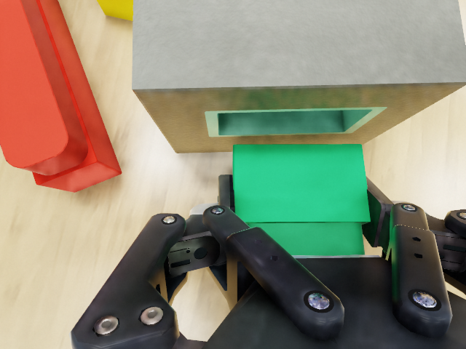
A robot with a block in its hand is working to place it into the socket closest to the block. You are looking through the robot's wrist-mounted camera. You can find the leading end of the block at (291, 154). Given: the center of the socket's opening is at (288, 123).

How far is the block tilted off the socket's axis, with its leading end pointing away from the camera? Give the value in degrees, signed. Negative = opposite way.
7
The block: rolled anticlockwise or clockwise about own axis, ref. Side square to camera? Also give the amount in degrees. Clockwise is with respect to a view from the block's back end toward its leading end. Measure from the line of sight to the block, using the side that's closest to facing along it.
clockwise, 12°
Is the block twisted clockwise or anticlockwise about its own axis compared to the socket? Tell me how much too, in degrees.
anticlockwise, 1°
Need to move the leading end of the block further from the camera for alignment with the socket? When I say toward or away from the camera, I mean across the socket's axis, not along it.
no
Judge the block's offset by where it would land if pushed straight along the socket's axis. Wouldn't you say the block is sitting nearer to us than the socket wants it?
No
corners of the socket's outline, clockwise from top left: (217, 113), (373, 109), (344, 132), (218, 135)
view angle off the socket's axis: 72°
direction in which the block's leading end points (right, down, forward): [-0.01, -0.96, 0.28]
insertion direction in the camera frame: [-0.03, -0.99, 0.16]
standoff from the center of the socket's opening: 9.1 mm
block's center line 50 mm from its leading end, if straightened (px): (298, 250)
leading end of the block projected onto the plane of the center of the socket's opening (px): (290, 138)
